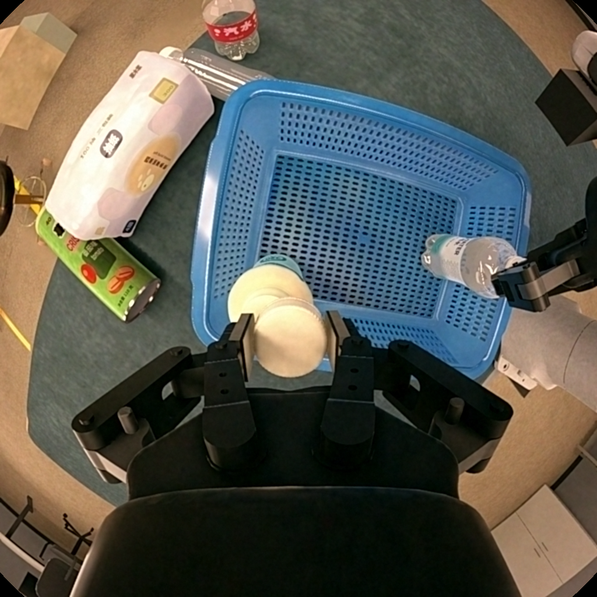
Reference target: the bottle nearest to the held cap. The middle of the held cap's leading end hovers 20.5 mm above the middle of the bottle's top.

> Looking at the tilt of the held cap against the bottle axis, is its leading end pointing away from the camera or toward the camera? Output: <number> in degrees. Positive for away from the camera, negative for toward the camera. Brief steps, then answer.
Leading end at (290, 331)
20 mm back along its center line: (290, 343)
If it were straight, that would be at (290, 345)
The difference has a component of 1.4 px toward the camera
At about 1.83 px/mm, that's 1.4 / 1.83 = 0.8 mm
Its tail end leans asin(0.8 / 20) = 2° that way, so its leading end points away from the camera
Answer: 2

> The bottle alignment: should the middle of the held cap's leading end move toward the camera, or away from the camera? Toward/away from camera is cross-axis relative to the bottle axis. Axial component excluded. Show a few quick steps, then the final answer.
Leading end at (290, 331), bottle at (267, 321)
Gap along the axis ≈ 20.5 mm
Pushed straight on, it lands at (289, 319)
Its miss has a component of 4.2 px toward the camera
Scale that way ≈ 1.48 px/mm
Offset = 4.2 / 1.48 = 2.8 mm
Answer: Away

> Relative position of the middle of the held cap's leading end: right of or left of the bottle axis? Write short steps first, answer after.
Leading end at (290, 331), bottle at (267, 321)
Gap along the axis ≈ 20.5 mm
Pushed straight on, it lands at (289, 319)
Its miss has a component of 21.8 px right
Scale that way ≈ 1.57 px/mm
Offset = 21.8 / 1.57 = 13.9 mm
Answer: Right
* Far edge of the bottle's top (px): (265, 346)
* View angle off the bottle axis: 19 degrees
